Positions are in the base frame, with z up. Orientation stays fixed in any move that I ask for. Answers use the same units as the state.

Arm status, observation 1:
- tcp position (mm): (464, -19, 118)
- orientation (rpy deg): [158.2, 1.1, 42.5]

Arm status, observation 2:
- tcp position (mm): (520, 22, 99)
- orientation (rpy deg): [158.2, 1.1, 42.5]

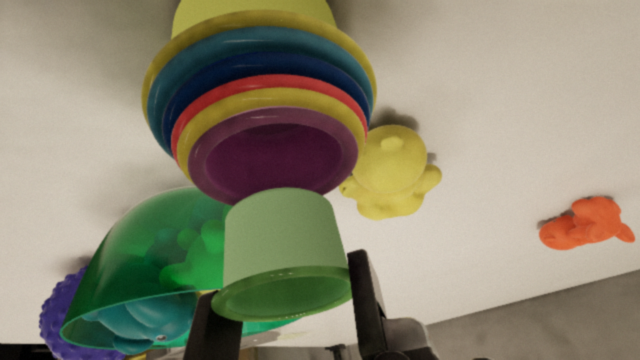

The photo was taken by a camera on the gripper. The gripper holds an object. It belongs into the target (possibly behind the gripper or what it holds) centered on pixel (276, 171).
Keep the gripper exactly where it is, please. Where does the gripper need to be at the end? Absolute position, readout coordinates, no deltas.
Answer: (520, 22, 99)
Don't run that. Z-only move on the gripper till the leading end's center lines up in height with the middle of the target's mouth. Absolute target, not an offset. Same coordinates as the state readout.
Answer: (520, 22, 97)
